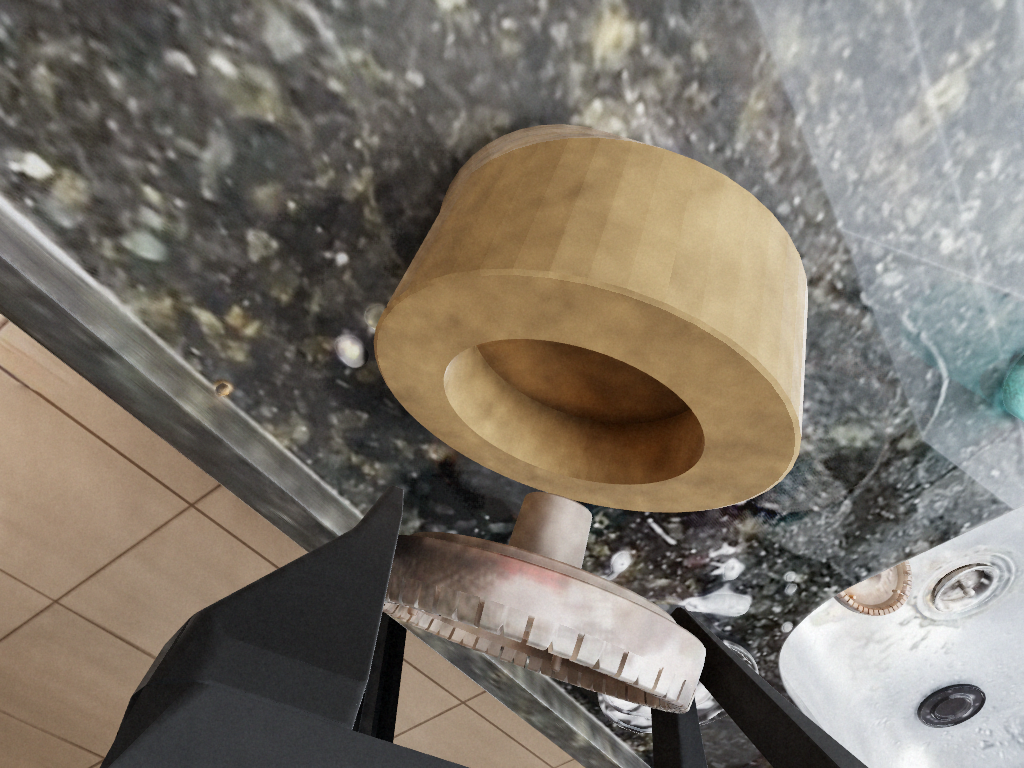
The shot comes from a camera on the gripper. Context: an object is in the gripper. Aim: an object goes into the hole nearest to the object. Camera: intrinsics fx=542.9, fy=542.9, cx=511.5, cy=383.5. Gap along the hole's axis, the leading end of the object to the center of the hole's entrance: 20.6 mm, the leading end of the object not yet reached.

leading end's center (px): (558,506)
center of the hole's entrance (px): (566,423)
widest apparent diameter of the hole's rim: 270 px
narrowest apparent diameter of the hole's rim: 128 px
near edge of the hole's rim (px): (586,348)
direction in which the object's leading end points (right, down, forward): [0.30, -0.82, 0.48]
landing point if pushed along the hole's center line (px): (577,441)
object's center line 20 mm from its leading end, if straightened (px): (537,578)

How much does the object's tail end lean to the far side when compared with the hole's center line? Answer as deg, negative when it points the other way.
+1

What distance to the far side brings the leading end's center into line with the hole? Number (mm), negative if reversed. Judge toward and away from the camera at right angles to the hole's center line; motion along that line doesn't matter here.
-8.9

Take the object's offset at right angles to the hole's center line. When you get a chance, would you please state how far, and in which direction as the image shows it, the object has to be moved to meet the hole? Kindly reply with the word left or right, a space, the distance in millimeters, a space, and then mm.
left 4.3 mm

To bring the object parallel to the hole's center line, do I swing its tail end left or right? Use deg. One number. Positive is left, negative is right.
0
